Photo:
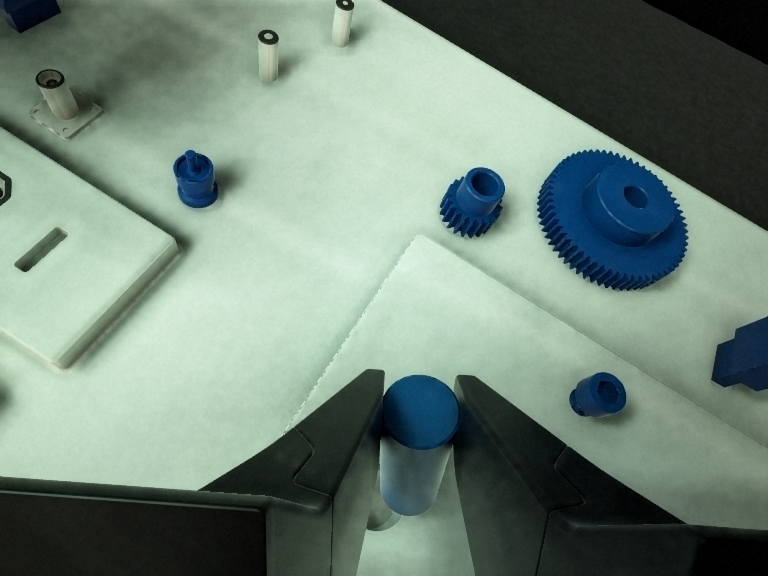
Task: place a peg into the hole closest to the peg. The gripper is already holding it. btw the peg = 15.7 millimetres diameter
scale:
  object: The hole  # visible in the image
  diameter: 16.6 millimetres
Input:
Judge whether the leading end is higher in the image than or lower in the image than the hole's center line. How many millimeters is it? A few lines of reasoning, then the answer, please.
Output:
Leading end at [408, 485], hole at [377, 496]
Gap along the axis ≈ 3.0 mm
Pushed straight in, it lands at [405, 486]
Its miss has a component of 10.3 px up in the image
Scale that way ≈ 3.91 px/mm
Offset = 10.3 / 3.91 = 2.6 mm
So: 2.6 mm higher
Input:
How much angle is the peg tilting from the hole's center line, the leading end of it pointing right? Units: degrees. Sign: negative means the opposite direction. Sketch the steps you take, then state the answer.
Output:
Leading end at [408, 485]
30 mm back along its center line: [415, 445]
If it were straight, that would be at [442, 478]
The difference has a component of 24.7 px left
At about 4.32 px/mm, that's 24.7 / 4.32 = 5.7 mm
Its rear end leans asin(5.7 / 30) = 11° that way, so its leading end points right
So: 11
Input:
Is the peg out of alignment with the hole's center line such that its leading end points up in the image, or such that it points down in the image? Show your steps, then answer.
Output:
Leading end at [408, 485]
30 mm back along its center line: [415, 445]
If it were straight, that would be at [442, 478]
The difference has a component of 33.5 px up in the image
At about 4.74 px/mm, that's 33.5 / 4.74 = 7.1 mm
Its rear end leans asin(7.1 / 30) = 14° that way, so its leading end points down in the image
So: down
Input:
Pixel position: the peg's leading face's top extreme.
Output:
[407, 457]
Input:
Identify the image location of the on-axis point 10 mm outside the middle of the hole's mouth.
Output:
[385, 495]
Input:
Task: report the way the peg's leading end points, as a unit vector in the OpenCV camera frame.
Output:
[-0.01, 0.62, 0.79]
